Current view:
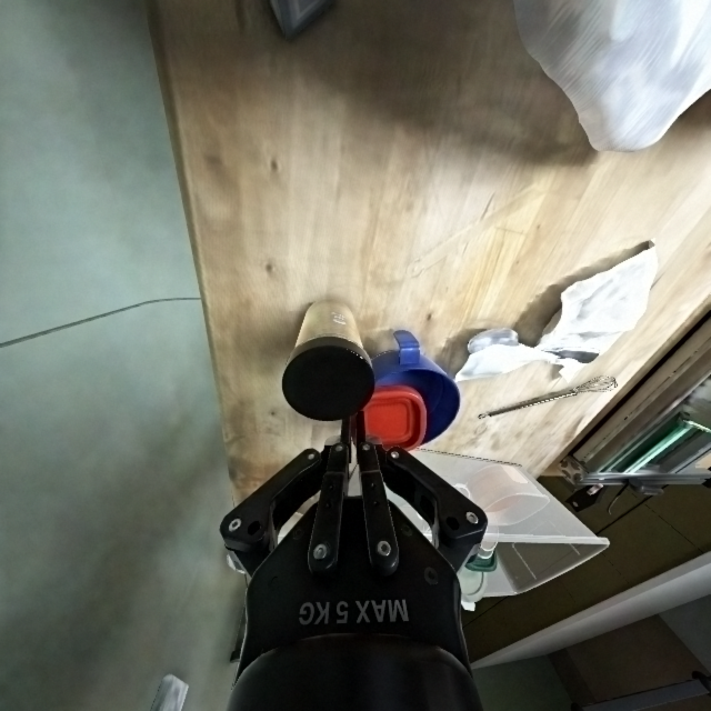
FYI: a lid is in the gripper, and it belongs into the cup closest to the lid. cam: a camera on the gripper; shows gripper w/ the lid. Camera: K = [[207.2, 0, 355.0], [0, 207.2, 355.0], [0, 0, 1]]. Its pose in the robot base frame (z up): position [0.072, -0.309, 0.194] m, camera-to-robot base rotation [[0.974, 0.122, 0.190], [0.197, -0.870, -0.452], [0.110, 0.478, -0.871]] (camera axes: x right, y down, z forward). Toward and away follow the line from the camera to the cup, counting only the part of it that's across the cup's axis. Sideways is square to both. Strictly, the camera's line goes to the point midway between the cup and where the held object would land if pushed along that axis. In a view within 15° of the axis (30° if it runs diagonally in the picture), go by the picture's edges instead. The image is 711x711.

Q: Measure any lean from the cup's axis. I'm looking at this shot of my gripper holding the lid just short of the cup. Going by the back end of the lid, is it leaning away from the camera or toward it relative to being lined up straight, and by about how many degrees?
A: Toward the camera, 10°

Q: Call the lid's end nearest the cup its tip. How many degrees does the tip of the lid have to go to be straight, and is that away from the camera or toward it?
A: 10°, toward the camera

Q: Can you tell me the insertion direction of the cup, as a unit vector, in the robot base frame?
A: [0.00, 0.00, -1.00]

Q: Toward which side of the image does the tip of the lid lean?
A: Right

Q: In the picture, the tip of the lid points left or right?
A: right

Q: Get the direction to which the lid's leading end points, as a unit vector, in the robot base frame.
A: [0.12, -0.13, -0.98]

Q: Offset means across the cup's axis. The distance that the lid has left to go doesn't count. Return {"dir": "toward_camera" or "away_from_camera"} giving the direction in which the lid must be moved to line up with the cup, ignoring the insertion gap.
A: {"dir": "away_from_camera"}

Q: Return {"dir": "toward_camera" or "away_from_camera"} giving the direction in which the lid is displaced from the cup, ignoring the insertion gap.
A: {"dir": "toward_camera"}

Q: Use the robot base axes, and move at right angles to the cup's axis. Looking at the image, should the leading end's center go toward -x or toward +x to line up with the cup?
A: +x

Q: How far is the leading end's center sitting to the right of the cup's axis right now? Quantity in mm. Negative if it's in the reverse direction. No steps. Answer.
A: -21

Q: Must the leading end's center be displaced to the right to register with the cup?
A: Yes

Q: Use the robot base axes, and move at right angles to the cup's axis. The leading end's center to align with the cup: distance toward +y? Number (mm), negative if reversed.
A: 1

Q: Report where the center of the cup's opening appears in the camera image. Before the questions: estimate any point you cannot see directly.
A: (406, 414)

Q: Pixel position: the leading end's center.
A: (384, 419)

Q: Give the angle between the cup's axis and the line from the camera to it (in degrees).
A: 49

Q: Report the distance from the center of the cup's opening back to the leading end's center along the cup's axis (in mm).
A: 8

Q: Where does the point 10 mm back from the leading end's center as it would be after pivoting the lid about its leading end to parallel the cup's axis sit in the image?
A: (387, 428)
